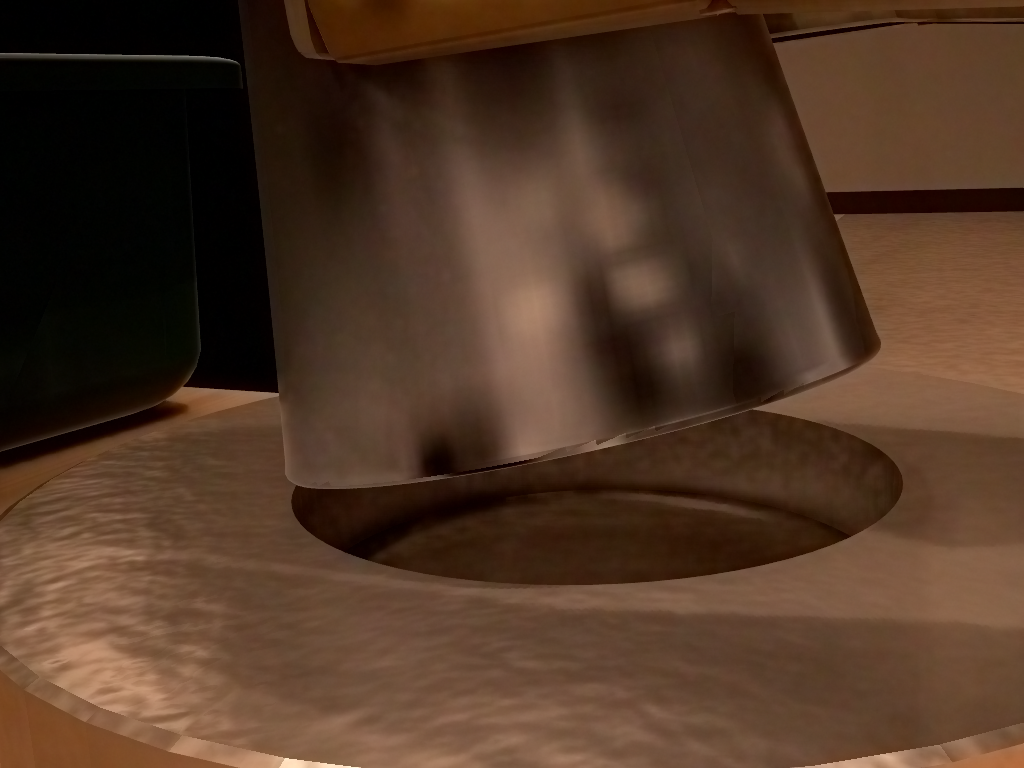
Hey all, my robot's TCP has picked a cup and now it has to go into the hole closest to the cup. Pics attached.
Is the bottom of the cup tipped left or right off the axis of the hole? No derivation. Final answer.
Right

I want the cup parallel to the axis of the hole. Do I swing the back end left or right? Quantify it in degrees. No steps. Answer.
Right, 10°

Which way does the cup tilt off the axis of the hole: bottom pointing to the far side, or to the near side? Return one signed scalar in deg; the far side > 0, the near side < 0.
-7
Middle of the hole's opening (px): (591, 471)
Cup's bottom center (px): (579, 408)
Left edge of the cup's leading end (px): (295, 470)
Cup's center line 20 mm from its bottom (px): (545, 254)
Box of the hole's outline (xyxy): [291, 400, 901, 585]
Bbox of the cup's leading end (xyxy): [289, 341, 881, 491]
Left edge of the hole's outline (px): (298, 481)
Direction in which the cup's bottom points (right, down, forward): [0.22, 0.97, 0.08]
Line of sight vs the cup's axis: 83°
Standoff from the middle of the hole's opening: 8.4 mm
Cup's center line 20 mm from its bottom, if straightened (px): (573, 251)
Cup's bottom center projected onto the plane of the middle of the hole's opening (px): (582, 472)
